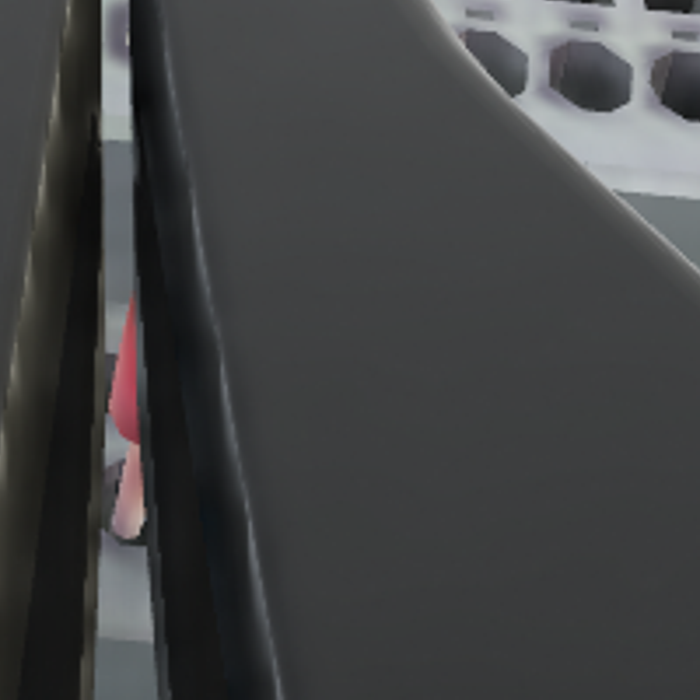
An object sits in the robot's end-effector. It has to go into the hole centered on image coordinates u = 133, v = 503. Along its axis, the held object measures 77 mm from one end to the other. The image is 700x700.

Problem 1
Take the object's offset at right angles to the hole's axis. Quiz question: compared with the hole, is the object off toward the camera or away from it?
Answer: Toward it
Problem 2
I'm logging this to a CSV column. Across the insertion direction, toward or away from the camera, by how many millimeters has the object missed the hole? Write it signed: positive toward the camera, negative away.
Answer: 2.4
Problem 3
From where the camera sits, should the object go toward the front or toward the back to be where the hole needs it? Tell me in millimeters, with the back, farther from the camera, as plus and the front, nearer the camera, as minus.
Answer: +2.4 mm
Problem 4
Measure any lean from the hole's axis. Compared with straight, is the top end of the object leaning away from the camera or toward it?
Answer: Toward
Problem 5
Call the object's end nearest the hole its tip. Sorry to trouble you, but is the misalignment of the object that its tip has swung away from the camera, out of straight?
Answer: Yes
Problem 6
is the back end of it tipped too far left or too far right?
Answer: left
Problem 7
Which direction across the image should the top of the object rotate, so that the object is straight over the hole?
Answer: Right
